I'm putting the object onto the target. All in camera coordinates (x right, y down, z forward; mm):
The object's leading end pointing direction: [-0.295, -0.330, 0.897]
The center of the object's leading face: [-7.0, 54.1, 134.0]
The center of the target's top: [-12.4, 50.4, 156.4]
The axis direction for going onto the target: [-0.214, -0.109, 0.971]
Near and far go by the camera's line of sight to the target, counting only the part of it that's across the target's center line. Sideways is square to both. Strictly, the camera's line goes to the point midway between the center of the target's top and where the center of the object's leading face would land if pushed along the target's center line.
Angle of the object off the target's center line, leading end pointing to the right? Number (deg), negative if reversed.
-1

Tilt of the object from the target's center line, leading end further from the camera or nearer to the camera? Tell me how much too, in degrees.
nearer, 14°

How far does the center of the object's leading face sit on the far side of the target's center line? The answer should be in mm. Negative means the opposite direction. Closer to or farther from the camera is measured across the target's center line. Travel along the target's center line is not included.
1.2
